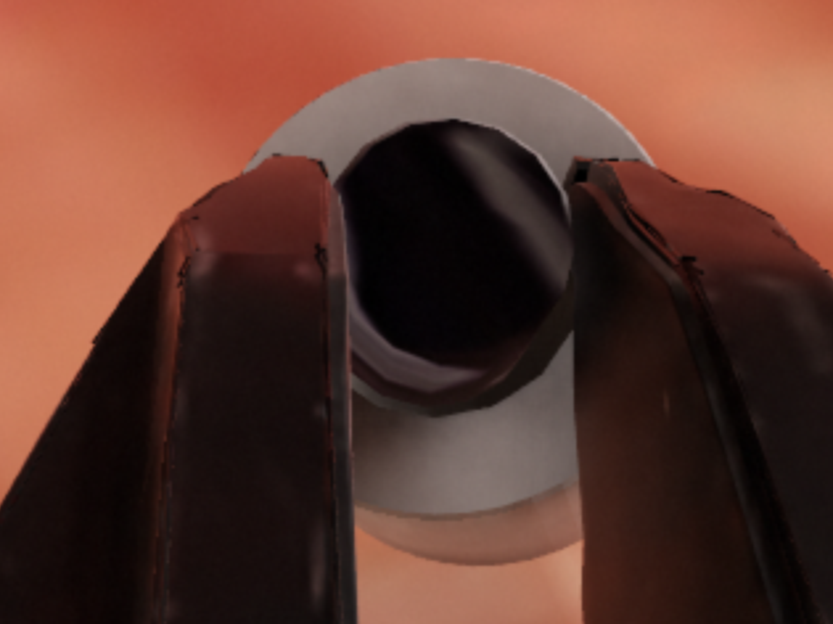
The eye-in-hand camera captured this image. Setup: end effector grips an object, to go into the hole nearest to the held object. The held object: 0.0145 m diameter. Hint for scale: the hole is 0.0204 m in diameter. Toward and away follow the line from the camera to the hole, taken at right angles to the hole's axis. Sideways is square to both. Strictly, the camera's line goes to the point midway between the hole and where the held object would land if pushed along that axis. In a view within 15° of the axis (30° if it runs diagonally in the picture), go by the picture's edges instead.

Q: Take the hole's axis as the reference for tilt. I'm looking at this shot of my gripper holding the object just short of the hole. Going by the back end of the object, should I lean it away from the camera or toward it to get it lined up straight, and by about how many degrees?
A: Away from the camera, 7°
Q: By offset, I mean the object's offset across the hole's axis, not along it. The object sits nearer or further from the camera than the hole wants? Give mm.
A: Nearer, 3.1 mm.
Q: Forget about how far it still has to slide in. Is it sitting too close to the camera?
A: Yes
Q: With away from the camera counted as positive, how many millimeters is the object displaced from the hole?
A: -3.1 mm
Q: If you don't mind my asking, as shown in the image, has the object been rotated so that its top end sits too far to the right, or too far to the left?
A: Its top end sits 9° too far to the right.
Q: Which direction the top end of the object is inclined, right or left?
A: It is inclined to the right.
